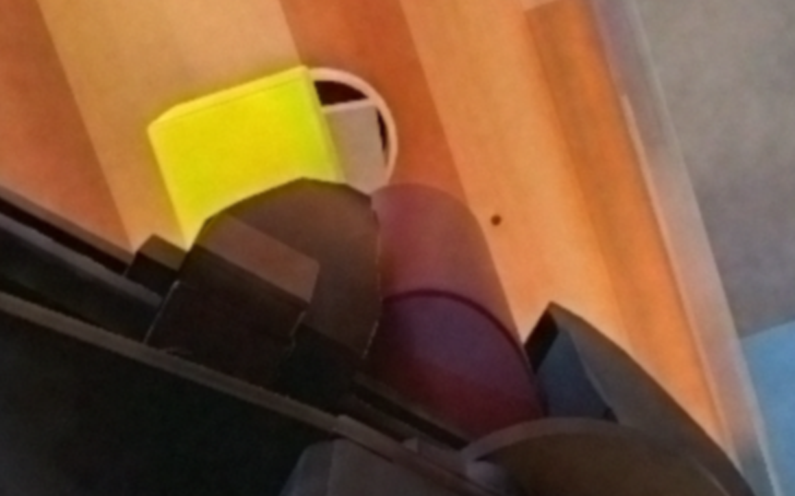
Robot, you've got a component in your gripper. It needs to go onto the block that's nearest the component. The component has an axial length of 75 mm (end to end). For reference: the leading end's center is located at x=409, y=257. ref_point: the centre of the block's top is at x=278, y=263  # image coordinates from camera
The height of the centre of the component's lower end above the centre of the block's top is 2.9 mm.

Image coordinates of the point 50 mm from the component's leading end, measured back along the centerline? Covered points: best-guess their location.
x=414, y=365
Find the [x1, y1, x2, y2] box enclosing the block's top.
[143, 74, 408, 444]
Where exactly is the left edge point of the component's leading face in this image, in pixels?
x=330, y=257
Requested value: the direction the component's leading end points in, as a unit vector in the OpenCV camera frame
[0.02, -0.13, 0.99]
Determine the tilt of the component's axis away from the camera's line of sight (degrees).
15.3°
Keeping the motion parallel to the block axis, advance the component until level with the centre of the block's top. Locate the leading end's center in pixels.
x=407, y=253
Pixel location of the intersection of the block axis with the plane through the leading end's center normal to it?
x=278, y=267
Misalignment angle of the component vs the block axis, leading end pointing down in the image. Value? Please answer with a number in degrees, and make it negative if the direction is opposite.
-0.8
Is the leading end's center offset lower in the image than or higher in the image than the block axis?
Higher
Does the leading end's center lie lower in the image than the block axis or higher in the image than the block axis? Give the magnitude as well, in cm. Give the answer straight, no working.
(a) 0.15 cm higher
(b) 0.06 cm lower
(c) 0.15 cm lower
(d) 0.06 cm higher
a
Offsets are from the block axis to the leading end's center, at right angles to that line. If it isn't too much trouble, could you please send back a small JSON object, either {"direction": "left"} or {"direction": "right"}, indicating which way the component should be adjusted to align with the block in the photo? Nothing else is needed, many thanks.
{"direction": "left"}
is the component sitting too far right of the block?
yes
